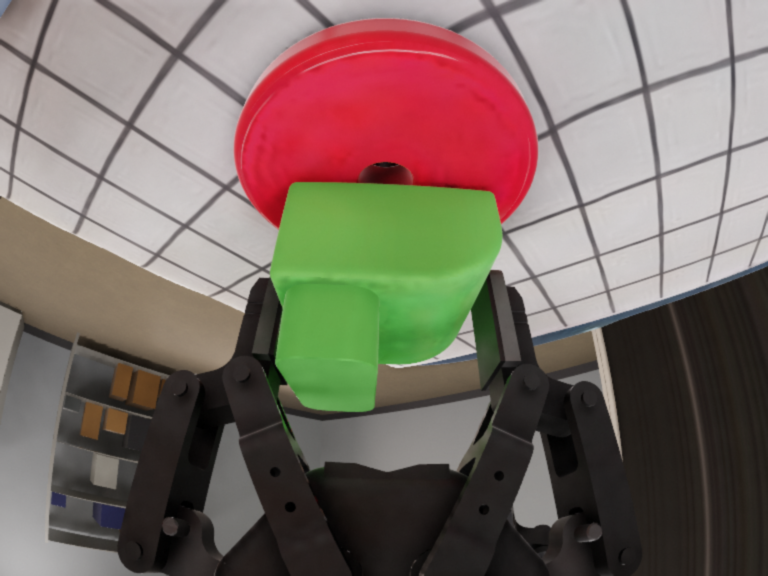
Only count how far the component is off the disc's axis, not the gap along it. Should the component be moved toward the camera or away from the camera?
toward the camera
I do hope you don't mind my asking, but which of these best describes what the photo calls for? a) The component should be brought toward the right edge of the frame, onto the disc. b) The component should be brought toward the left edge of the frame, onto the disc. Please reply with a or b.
b
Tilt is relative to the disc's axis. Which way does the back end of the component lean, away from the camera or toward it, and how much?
Toward the camera, 2 degrees.
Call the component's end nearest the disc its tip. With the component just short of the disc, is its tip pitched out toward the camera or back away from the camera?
Back away from the camera
